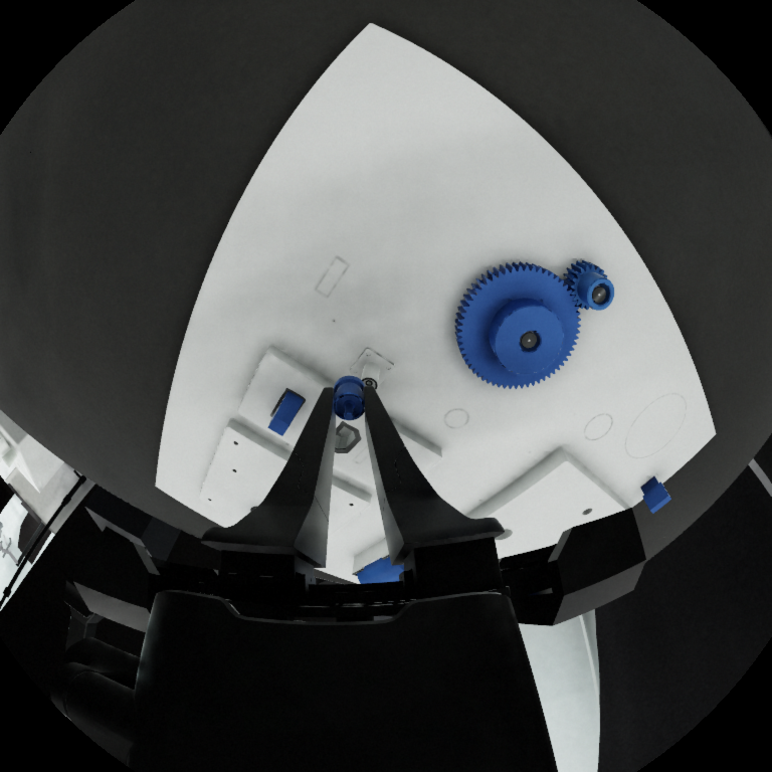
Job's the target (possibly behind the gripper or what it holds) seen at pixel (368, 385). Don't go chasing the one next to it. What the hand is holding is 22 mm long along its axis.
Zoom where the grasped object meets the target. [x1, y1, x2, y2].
[300, 340, 410, 450]
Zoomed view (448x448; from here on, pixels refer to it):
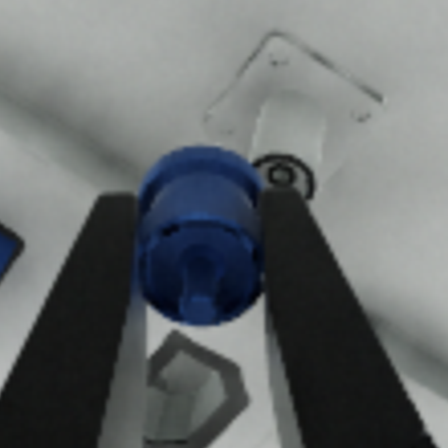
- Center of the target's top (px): [279, 186]
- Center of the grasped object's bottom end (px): [203, 201]
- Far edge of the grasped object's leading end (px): [191, 257]
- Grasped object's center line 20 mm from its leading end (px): [200, 299]
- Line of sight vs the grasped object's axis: 29°
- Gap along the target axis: 5.6 mm
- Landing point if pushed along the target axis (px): [210, 175]

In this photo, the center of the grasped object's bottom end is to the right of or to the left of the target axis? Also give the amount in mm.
Left, 8.0 mm

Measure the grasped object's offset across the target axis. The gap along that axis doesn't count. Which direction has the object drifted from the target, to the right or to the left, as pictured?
It has drifted to the left.

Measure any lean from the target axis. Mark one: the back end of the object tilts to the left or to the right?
right

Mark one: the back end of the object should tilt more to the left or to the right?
left

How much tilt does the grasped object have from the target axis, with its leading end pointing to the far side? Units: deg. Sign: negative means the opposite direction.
6

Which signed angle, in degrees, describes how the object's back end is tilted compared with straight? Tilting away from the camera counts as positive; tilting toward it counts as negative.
-6°
